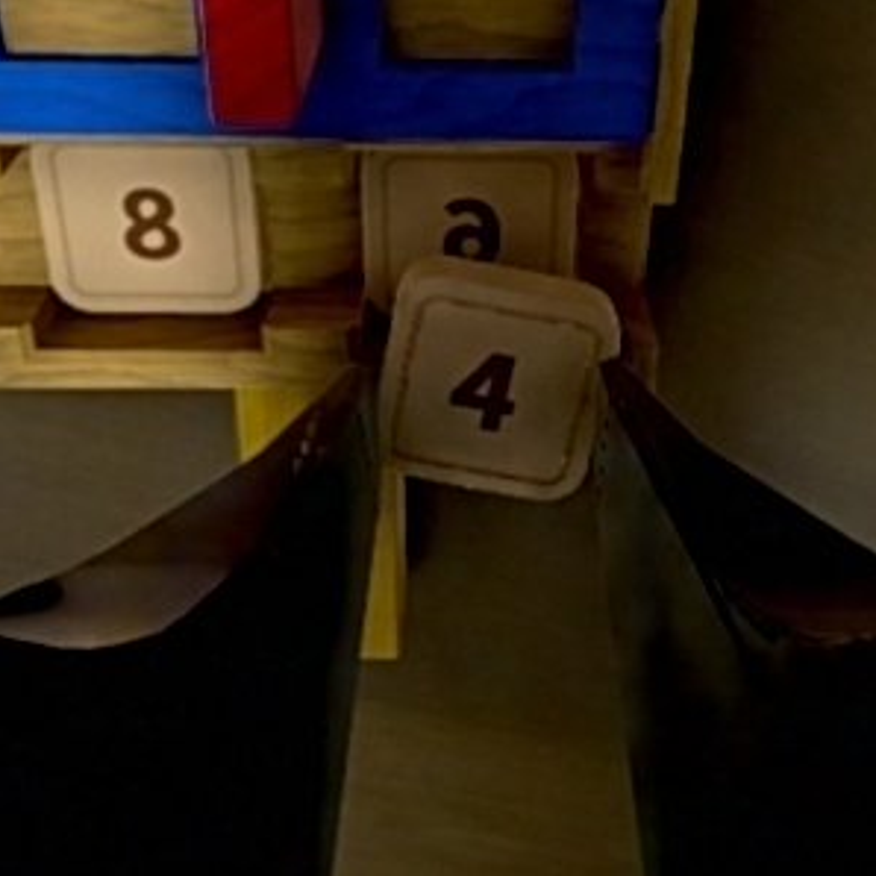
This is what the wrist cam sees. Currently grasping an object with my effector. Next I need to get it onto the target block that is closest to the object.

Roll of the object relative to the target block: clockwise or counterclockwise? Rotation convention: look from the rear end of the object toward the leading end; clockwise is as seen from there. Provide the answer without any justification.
clockwise
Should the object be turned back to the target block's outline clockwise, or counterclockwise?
counterclockwise
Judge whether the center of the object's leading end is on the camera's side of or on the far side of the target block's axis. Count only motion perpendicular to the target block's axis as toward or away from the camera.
far side
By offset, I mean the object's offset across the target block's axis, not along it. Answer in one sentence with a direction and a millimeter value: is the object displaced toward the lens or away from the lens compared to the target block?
It is displaced 14 mm away from the lens.
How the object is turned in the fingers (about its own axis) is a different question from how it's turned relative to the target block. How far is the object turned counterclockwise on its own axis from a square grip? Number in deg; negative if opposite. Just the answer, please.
-13
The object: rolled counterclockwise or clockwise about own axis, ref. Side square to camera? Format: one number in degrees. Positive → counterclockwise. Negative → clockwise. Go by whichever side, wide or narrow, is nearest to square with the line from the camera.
-12
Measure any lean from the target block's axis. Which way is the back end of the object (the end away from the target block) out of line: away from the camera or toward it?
Toward it
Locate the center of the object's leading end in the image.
[493, 365]
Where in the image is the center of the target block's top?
[470, 233]
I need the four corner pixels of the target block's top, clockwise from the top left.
[358, 135], [582, 137], [571, 323], [365, 323]
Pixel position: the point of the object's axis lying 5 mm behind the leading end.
[493, 383]
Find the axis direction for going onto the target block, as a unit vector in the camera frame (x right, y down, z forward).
[-0.04, -0.47, 0.88]
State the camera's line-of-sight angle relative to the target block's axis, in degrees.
29°
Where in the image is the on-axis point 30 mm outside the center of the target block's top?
[471, 368]
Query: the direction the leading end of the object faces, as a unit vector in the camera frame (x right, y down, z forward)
[-0.02, -0.31, 0.95]
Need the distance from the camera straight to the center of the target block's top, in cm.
15.5 cm
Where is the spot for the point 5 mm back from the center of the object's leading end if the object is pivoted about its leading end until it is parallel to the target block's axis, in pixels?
[494, 389]
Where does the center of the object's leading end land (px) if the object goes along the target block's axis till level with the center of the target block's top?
[491, 322]
